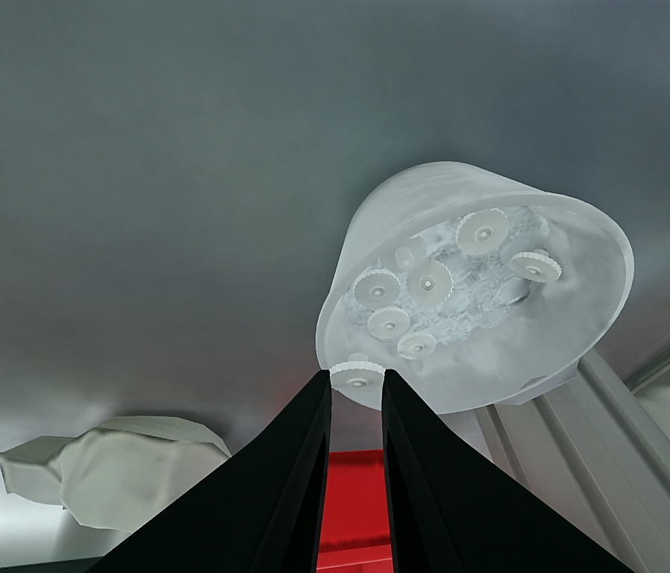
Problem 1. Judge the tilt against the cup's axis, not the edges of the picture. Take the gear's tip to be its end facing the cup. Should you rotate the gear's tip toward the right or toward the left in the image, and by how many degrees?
Toward the left, 8°
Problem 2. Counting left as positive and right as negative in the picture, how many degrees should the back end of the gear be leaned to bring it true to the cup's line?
-8°
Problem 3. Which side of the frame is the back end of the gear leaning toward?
Left
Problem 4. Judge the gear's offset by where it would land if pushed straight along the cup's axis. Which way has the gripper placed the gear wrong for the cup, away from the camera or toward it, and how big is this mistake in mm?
Toward the camera, 12 mm.
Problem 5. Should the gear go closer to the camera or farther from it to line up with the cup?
Farther
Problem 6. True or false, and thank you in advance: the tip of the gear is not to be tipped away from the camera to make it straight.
False
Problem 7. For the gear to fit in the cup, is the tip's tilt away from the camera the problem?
No
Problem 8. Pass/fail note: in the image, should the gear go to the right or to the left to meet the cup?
To the right
